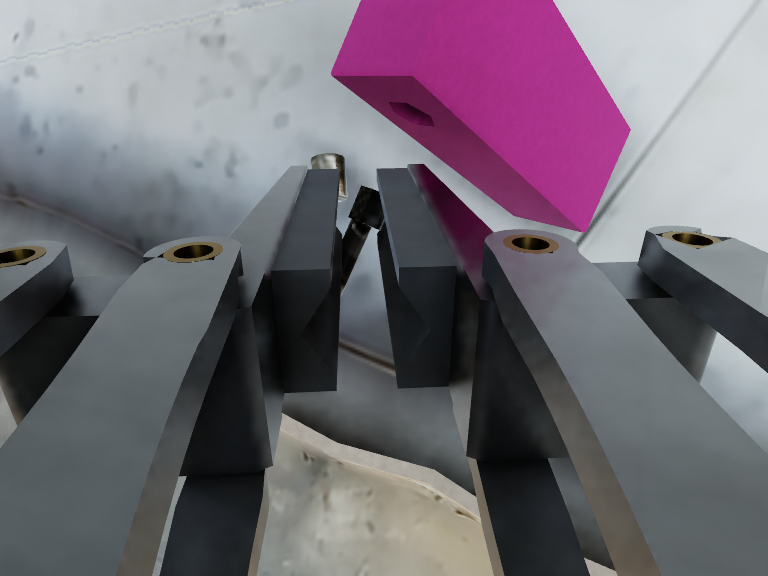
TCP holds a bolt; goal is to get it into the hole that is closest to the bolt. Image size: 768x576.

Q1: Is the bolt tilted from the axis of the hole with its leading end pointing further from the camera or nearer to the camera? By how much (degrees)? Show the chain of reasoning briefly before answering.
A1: If it were straight, the bolt would be seen about 82° from end-on
It's seen about 85° from end-on
Its rear end leans 85 - 82 = 3° further from the camera, so its leading end points nearer to the camera
Answer: Nearer, 3°
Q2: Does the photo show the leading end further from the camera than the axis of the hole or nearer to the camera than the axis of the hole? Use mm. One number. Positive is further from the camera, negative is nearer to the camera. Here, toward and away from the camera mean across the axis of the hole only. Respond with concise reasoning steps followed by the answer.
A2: Leading end at (377, 192), hole at (412, 114)
Gap along the axis ≈ 20.3 mm
Pushed straight in, it lands at (410, 116)
Its miss has a component of 2.5 px further from the camera
Scale that way ≈ 1.26 px/mm
Offset = 2.5 / 1.26 = 2.0 mm
Answer: 2.0
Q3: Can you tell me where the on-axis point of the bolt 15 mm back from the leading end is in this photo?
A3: (354, 247)
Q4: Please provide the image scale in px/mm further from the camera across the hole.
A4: 1.3
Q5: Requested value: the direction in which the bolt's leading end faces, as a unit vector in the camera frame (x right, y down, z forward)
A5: [0.40, -0.91, -0.08]
